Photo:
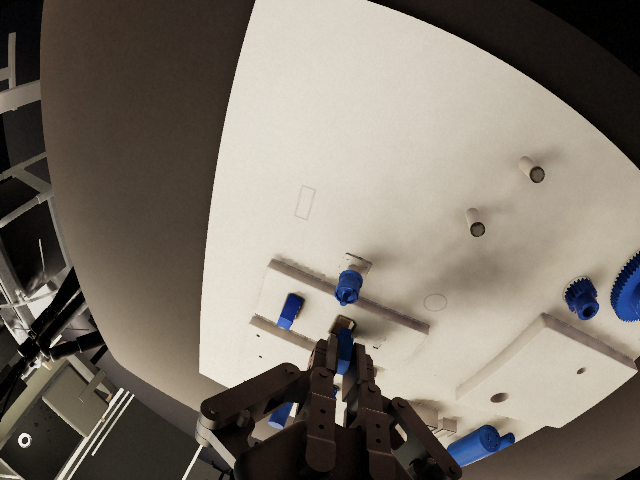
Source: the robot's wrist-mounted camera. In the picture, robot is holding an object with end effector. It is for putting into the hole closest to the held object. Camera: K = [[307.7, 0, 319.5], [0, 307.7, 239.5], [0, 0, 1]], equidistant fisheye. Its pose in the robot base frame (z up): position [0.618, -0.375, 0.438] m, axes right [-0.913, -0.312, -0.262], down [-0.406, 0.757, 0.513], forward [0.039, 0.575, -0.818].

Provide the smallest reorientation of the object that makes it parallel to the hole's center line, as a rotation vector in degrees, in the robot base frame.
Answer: [5, 5, 0]
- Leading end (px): (345, 334)

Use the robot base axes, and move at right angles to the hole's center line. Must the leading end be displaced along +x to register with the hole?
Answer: Yes
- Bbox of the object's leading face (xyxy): [338, 326, 351, 341]
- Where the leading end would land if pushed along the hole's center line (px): (346, 331)

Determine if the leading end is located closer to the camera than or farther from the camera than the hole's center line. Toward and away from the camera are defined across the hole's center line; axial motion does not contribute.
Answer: Farther

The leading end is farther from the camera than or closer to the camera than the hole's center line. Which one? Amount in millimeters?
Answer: Farther, 2.8 mm
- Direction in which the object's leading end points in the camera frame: [0.21, -0.61, 0.76]
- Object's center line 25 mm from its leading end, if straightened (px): (336, 363)

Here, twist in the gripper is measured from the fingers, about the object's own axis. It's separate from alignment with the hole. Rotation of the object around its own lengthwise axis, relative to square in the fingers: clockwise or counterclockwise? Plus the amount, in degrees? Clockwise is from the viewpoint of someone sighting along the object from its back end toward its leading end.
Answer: Counterclockwise, 13.7°
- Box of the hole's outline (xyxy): [330, 316, 354, 337]

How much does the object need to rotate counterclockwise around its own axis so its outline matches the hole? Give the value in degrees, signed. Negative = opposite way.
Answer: -13.3

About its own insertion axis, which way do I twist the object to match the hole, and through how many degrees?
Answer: Clockwise, through 13.3 degrees.
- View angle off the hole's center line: 48.9°
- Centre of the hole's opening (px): (342, 327)
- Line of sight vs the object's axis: 56.2°

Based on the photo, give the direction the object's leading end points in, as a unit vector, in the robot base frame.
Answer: [0.08, -0.09, -0.99]
